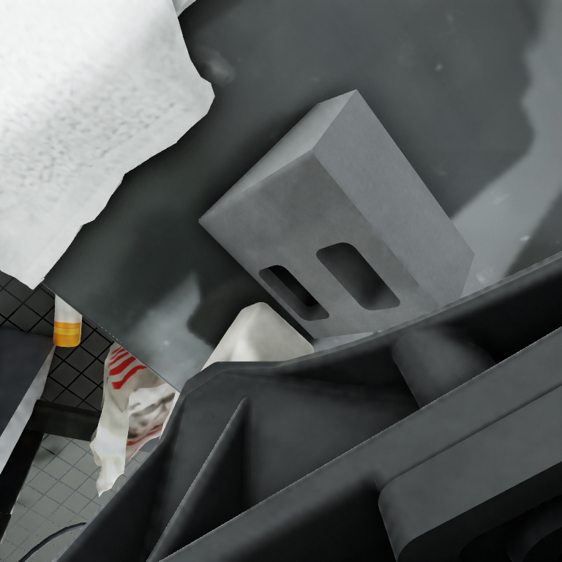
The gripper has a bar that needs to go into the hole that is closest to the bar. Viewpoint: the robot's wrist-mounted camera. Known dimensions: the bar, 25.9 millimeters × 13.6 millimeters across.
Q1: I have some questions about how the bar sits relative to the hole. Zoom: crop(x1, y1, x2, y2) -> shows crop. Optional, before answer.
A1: crop(200, 200, 380, 380)
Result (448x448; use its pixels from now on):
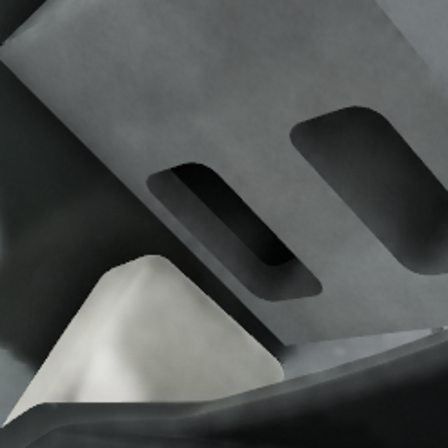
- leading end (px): (202,313)
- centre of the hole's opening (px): (233,235)
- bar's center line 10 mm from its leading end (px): (166,374)
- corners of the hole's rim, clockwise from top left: (137,179), (201,156), (331,293), (261,304)
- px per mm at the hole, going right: 7.4
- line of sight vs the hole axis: 59 degrees
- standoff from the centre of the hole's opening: 11.5 mm
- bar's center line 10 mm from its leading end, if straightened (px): (166,374)
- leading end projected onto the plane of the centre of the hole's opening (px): (240,248)
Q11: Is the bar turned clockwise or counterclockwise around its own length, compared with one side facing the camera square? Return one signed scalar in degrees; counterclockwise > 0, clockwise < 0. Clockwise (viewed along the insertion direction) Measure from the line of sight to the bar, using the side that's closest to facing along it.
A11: -23
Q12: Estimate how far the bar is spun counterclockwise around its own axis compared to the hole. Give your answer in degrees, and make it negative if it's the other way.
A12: 5
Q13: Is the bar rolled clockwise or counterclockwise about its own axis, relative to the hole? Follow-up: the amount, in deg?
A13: counterclockwise, 5 degrees
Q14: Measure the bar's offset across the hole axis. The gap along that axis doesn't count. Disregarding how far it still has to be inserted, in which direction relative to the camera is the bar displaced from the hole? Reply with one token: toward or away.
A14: away
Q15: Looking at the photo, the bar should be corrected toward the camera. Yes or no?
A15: Yes
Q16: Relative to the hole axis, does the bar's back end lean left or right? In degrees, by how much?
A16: 0 degrees
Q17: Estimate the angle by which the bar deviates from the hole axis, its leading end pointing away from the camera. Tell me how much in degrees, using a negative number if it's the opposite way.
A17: 0
